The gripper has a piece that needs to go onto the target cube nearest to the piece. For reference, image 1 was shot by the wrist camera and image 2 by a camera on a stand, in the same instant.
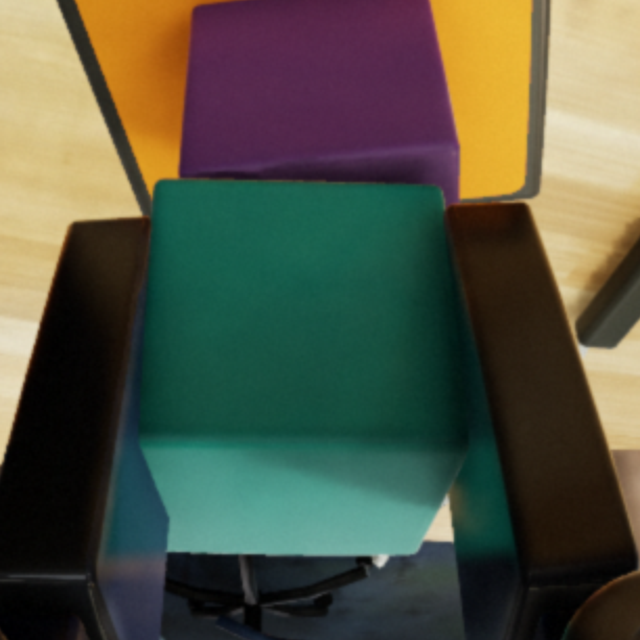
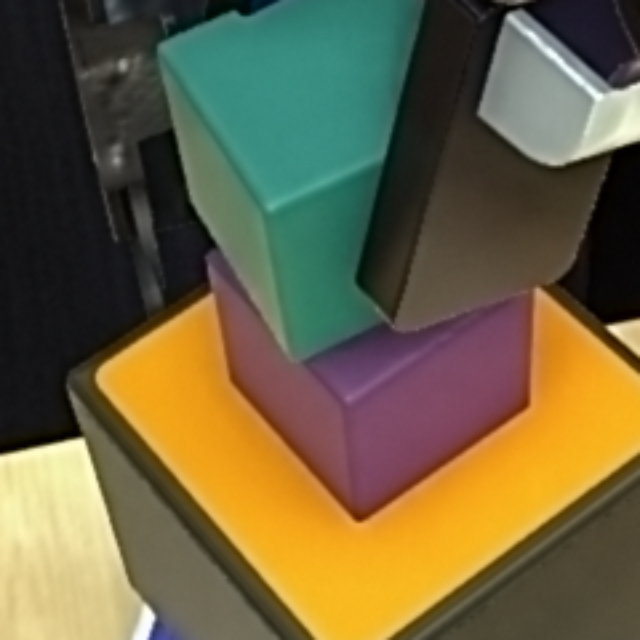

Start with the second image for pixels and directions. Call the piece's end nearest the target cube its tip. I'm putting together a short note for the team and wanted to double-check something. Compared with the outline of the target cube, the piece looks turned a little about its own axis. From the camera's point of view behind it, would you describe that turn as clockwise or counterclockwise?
Clockwise

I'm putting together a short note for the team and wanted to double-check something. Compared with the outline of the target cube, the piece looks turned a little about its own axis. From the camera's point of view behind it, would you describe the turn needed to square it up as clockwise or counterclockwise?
Counterclockwise

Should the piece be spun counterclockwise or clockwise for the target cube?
Counterclockwise

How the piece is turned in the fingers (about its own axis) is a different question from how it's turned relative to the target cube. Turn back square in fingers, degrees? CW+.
-5.4°

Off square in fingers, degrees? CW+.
+5.4°

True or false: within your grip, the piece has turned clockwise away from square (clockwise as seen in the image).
True

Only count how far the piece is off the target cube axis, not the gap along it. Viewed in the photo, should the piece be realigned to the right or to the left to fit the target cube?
Right

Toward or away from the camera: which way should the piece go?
Toward the camera

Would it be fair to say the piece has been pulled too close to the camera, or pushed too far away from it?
pushed
